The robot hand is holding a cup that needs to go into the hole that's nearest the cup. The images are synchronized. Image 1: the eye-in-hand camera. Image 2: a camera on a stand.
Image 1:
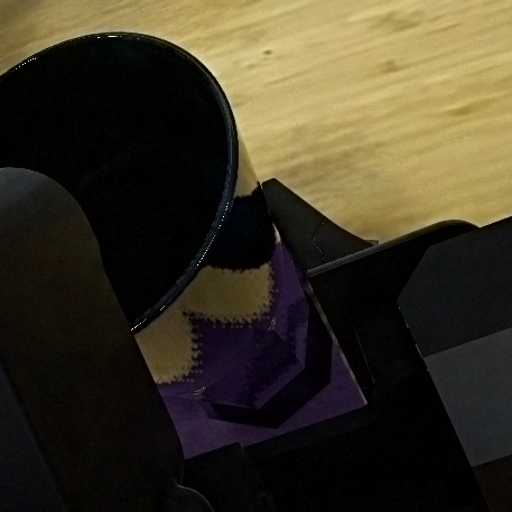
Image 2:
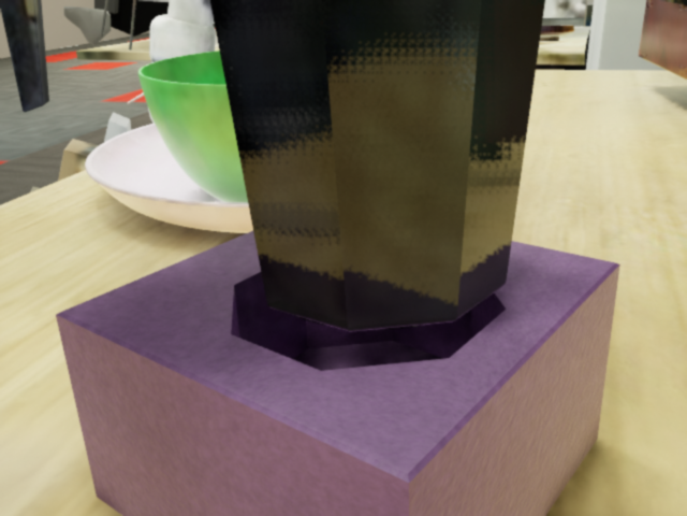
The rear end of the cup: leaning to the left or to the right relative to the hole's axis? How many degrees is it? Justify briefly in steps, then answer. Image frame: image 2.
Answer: Leading end at [380, 281]
50 mm back along its center line: [372, 44]
If it were straight, that would be at [376, 45]
The difference has a component of 3.3 px to the left
At about 5.16 px/mm, that's 3.3 / 5.16 = 0.6 mm
Its rear end leans asin(0.6 / 50) = 1° that way, so its leading end points to the right
Answer: left, 1°

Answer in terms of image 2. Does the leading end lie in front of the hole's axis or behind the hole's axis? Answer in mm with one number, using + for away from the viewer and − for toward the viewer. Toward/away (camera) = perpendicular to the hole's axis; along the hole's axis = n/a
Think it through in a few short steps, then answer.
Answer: Image 2: leading end at [380, 281], hole at [362, 296]
Image 1: leading end at [239, 330], hole at [252, 338]
Let g be the gap along the axis, d the offset away from image 2's camera, and s the offset to the right in image 2
s ≈ 3.9 mm
In image 2 it looks 3.0 mm out along the axis: 0.9 g + 0.44 d - 0.01 s = 3.0
In image 1 it looks -2.0 mm across the axis (right is positive): -0.98 d + 0.18 s = -2.0
Solving: g = 2.0 mm, d = 2.8 mm
Answer: 2.8

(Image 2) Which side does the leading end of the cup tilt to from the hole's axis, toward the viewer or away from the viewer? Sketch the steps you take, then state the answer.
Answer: If it were straight, the cup would be seen about 65° from end-on
It's seen about 68° from end-on
Its rear end leans 68 - 65 = 3° away from the viewer, so its leading end points toward the viewer
Answer: toward
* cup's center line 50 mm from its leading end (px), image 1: [192, 289]
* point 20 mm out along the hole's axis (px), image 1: [238, 321]
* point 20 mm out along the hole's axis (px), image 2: [360, 209]
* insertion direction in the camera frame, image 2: [0.04, 0.92, 0.39]
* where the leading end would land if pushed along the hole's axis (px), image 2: [380, 290]
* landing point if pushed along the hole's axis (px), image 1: [240, 332]
